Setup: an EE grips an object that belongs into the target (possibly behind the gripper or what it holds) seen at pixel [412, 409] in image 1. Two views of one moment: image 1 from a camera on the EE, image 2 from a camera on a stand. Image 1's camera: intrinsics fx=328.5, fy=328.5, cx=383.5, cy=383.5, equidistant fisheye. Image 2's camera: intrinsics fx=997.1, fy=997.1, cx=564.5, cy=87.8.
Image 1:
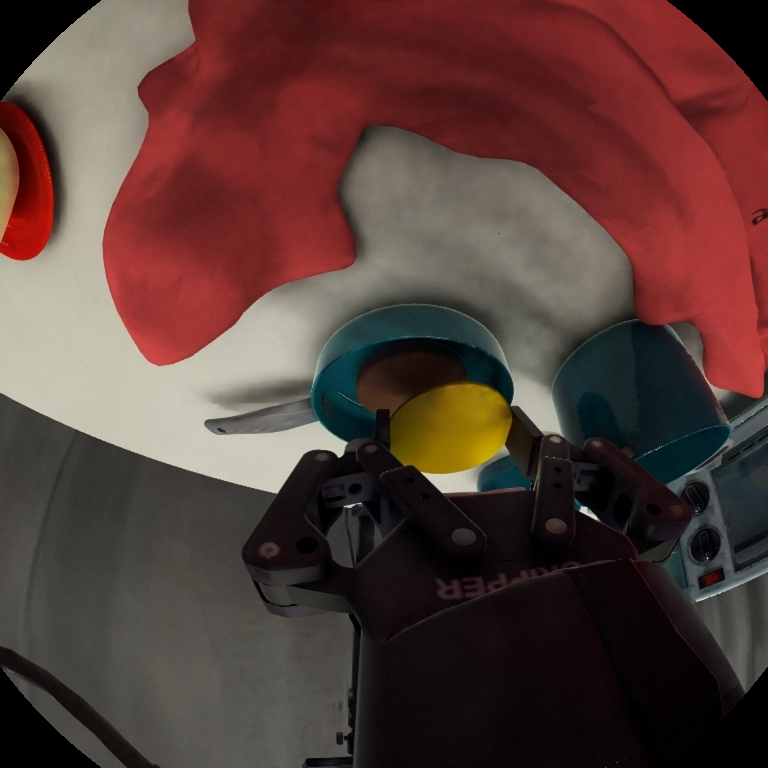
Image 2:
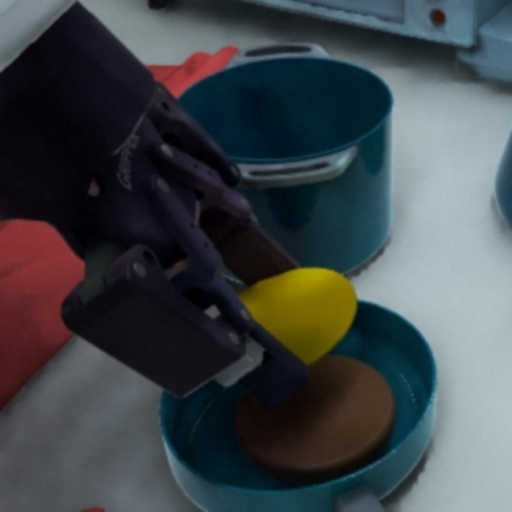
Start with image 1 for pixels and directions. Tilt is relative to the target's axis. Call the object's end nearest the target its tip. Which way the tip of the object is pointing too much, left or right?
It points too much to the left.
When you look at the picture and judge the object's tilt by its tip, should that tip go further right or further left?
The tip should go further right.
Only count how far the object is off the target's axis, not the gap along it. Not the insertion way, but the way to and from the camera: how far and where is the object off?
3.9 mm too close to the camera
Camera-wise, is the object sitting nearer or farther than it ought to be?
nearer
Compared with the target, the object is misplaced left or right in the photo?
Right
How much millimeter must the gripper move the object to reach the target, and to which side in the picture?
18.7 mm to the left
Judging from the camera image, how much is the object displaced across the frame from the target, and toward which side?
18.7 mm toward the right
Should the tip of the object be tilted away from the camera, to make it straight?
No
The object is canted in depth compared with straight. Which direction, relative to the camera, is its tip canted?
Away from the camera
